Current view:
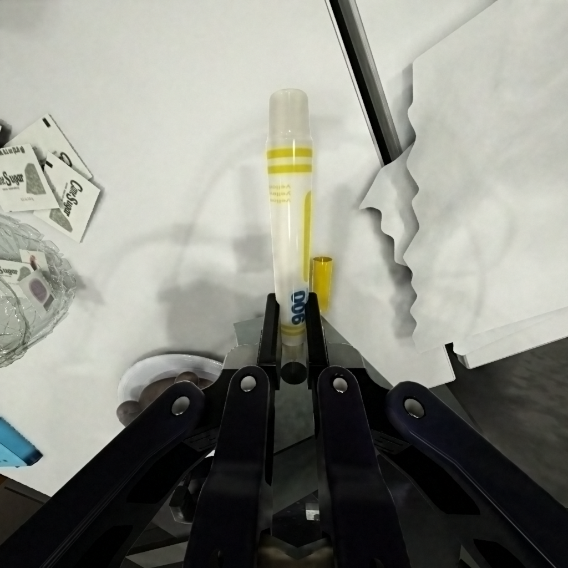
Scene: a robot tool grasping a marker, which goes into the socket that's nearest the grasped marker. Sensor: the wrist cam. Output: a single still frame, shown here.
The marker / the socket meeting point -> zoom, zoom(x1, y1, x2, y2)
zoom(210, 250, 370, 410)
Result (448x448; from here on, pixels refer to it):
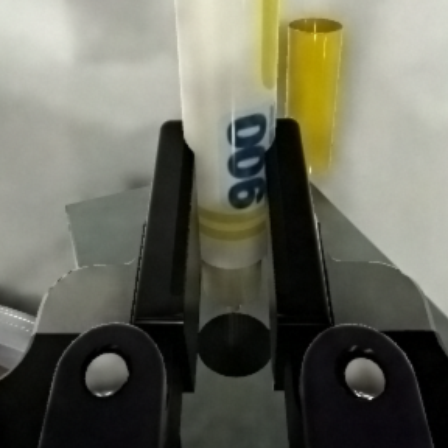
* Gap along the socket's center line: 6.9 mm
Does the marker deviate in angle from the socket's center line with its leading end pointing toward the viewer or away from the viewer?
Away
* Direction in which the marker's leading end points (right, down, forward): [0.04, 0.88, 0.48]
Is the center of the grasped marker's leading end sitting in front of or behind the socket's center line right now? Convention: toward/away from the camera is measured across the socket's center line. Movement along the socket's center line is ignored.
Behind
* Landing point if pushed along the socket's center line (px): [233, 334]
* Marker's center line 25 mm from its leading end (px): [230, 214]
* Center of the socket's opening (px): [235, 342]
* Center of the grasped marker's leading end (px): [232, 309]
